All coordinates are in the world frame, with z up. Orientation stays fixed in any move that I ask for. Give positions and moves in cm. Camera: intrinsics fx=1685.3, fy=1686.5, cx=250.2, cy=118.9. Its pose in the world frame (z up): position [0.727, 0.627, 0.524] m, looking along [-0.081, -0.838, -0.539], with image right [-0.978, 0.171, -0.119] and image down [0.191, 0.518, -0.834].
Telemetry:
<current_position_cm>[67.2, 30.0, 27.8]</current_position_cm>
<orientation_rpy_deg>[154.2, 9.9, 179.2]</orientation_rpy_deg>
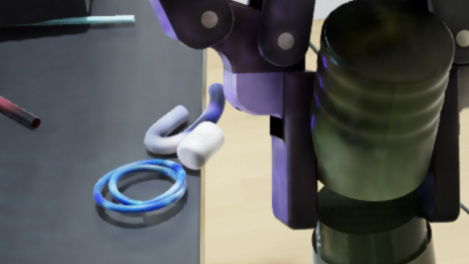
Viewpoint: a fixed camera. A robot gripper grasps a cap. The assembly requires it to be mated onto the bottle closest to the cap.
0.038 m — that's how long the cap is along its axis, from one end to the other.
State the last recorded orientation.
[154.2, 9.9, 179.2]

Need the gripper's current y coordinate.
30.0

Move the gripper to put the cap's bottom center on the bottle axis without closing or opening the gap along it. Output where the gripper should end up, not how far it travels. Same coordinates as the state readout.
[67.2, 29.8, 27.8]
